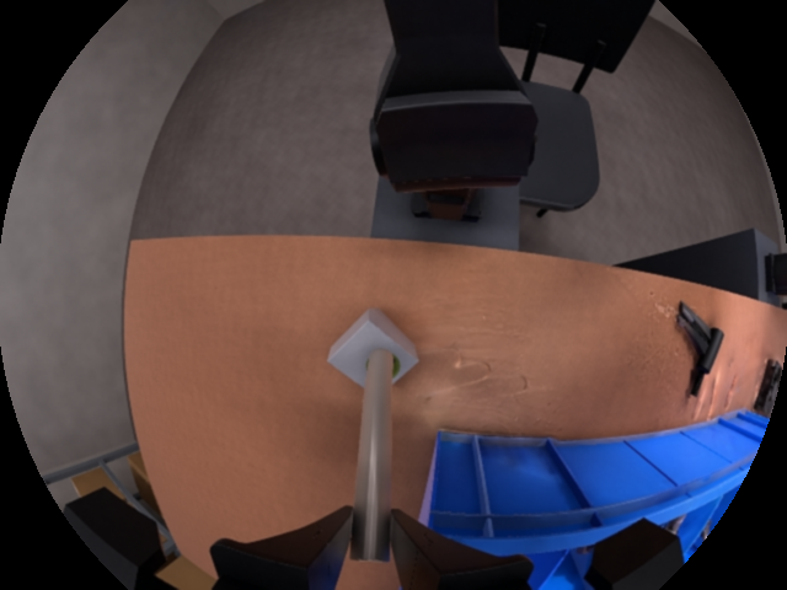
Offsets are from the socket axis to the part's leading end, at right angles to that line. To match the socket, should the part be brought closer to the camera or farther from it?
Farther
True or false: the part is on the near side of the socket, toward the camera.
True
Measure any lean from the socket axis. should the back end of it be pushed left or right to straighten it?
right
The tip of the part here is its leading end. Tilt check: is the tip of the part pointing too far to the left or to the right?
right
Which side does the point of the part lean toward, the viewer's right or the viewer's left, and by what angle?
The viewer's right, 6°
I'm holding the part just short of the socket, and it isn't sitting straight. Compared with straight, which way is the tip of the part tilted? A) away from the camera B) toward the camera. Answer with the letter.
B
